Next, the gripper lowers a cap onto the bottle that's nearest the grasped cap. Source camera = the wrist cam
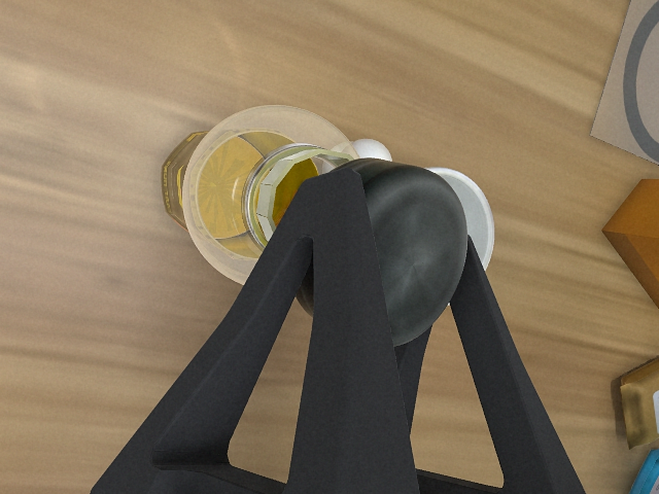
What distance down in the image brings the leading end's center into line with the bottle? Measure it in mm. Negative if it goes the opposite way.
-7
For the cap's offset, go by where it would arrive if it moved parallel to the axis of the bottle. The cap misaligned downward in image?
Yes
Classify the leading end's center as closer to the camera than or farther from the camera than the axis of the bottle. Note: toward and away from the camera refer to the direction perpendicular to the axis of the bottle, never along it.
Closer
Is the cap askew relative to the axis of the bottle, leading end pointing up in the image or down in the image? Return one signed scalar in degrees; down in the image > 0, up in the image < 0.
-2.2
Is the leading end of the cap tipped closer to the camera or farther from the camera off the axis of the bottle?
Closer
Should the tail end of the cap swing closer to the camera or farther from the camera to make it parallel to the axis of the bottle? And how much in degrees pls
18.1° closer
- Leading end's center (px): [358, 244]
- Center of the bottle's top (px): [325, 209]
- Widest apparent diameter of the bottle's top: 119 px
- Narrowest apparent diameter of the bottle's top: 111 px
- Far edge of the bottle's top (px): [377, 224]
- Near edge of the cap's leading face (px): [290, 228]
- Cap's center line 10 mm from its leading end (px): [387, 254]
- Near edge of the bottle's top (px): [269, 193]
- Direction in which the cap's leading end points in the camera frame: [-0.60, -0.24, 0.76]
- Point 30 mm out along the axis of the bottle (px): [367, 219]
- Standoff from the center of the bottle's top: 32 mm
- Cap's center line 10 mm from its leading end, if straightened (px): [376, 250]
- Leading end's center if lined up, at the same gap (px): [370, 219]
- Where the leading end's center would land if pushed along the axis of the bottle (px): [316, 229]
